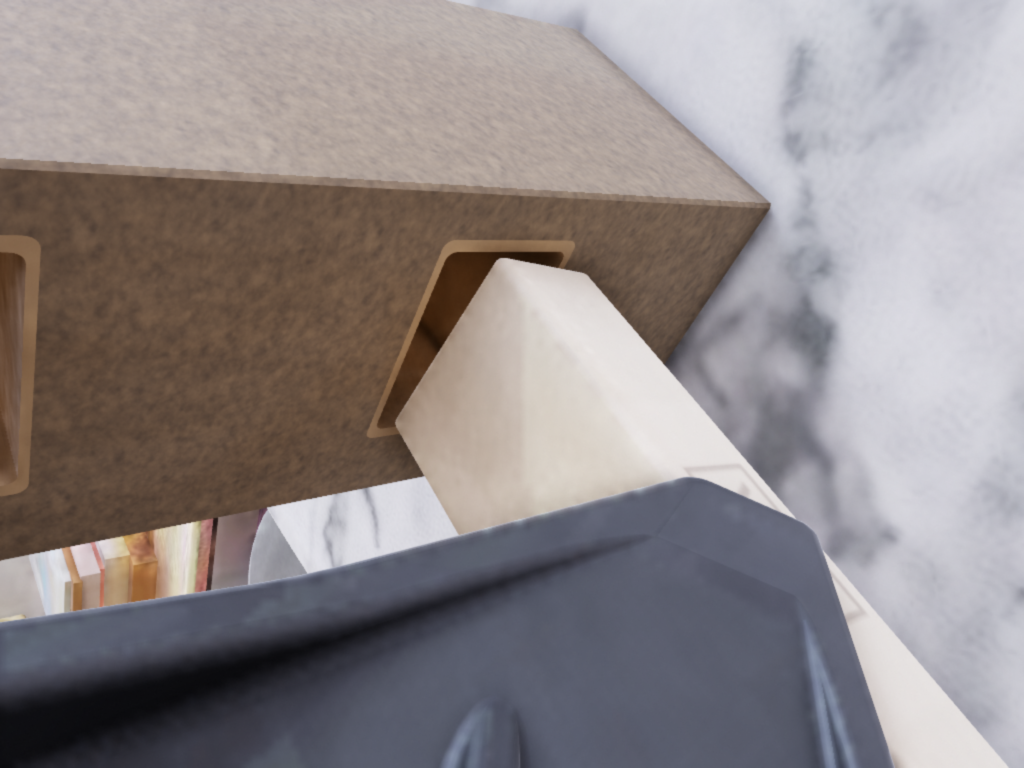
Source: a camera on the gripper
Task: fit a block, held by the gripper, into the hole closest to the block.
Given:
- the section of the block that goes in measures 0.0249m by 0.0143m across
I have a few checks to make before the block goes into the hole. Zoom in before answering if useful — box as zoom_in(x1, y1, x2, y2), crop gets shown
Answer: zoom_in(320, 200, 740, 620)
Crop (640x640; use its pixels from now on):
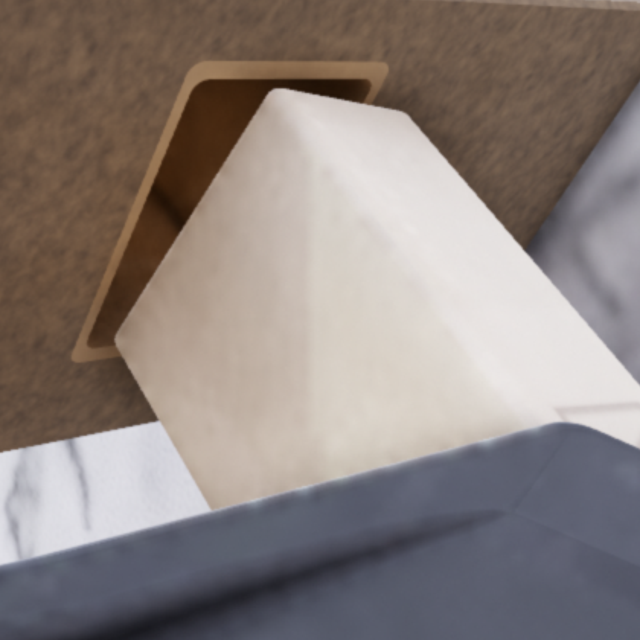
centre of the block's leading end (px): [255, 224]
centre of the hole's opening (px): [225, 218]
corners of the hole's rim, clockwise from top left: [196, 79], [375, 78], [247, 325], [83, 350]
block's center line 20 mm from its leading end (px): [396, 424]
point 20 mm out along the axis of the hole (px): [361, 415]
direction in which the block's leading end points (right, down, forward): [-0.49, -0.69, 0.53]
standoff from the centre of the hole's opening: 2 mm
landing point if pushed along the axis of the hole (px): [240, 204]
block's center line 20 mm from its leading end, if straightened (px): [397, 425]
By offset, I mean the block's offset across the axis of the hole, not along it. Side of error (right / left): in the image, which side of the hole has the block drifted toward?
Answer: Right
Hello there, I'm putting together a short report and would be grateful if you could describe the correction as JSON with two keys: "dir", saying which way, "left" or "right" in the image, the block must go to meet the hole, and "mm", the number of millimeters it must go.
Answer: {"dir": "left", "mm": 2}
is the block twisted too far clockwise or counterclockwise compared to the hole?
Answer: clockwise
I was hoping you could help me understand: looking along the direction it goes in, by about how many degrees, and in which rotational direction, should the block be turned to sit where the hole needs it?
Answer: 10° counterclockwise
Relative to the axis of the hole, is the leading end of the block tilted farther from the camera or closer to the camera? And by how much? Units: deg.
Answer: farther, 1 deg
